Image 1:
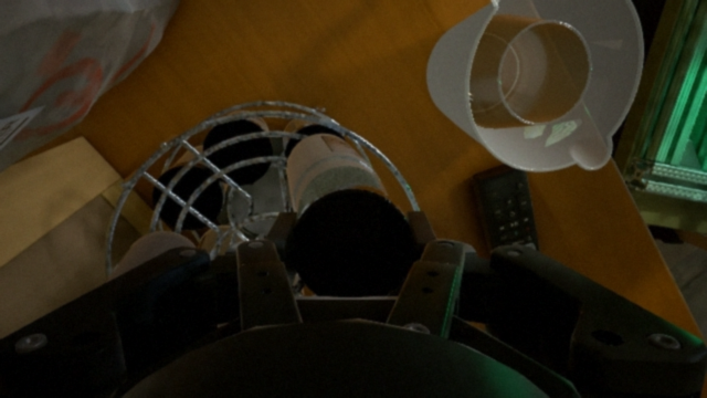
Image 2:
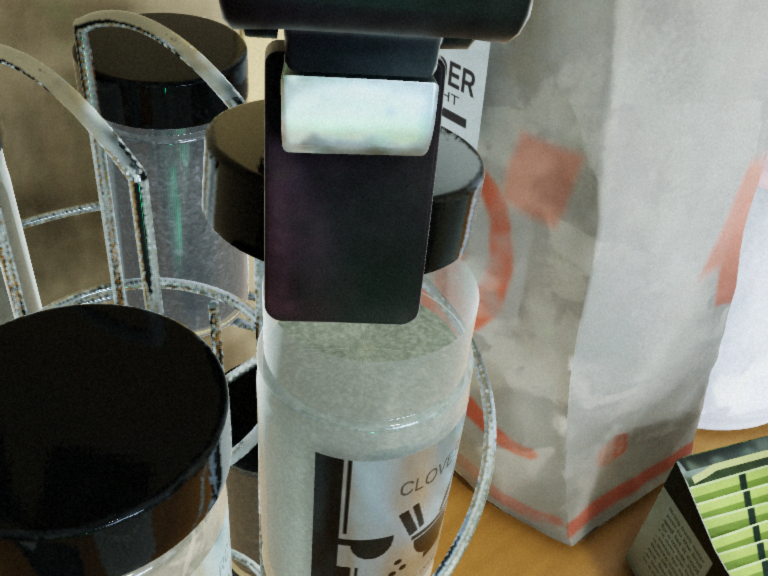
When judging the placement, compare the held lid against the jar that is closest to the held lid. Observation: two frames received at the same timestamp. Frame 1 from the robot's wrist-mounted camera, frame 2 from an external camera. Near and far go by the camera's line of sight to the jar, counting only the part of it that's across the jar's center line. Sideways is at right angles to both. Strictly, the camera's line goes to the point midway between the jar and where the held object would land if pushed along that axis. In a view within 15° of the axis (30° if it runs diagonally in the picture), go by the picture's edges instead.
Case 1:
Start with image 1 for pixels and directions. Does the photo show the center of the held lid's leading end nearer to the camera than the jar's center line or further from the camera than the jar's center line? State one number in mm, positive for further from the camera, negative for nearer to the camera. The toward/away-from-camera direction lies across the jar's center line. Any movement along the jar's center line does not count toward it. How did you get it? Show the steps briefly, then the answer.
Image 1: leading end at (352, 239), jar at (339, 202)
Image 2: leading end at (339, 213), jar at (366, 343)
Let g be the gap along the axis, d the offset away from image 1's camera, and s the offset to the right in image 1
s ≈ -2.7 mm
In image 1 it looks 15.3 mm out along the axis: 0.31 g + 0.95 d + 0.02 s = 15.3
In image 2 it looks 21.2 mm out along the axis: 0.72 g - 0.35 d - 0.59 s = 21.2
Solving: g = 30.3 mm, d = 6.3 mm
Answer: +6.3

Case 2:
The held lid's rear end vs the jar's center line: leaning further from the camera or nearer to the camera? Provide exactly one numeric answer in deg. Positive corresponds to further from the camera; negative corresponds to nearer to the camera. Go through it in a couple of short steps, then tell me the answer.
Leading end at (352, 239)
10 mm back along its center line: (352, 247)
If it were straight, that would be at (356, 249)
The difference has a component of 3.3 px nearer to the camera
At about 2.47 px/mm, that's 3.3 / 2.47 = 1.3 mm
Its rear end leans asin(1.3 / 10) = 7° that way, so its leading end points further from the camera
Answer: -7

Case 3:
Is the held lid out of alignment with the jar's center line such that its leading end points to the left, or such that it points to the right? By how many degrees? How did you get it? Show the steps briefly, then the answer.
Leading end at (352, 239)
10 mm back along its center line: (352, 247)
If it were straight, that would be at (356, 249)
The difference has a component of 3.1 px to the left
At about 2.69 px/mm, that's 3.1 / 2.69 = 1.2 mm
Its rear end leans asin(1.2 / 10) = 7° that way, so its leading end points to the right
Answer: right, 7°

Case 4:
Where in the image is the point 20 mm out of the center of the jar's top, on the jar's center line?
(347, 215)

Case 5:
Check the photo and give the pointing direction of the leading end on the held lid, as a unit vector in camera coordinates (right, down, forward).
[-0.02, -0.20, 0.98]

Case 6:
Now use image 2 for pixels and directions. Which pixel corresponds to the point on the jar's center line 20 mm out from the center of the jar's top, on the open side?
(374, 261)

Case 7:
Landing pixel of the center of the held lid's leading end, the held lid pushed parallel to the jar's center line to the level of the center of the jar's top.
(331, 342)

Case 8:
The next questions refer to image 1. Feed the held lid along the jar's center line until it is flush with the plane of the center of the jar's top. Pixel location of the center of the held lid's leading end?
(340, 216)
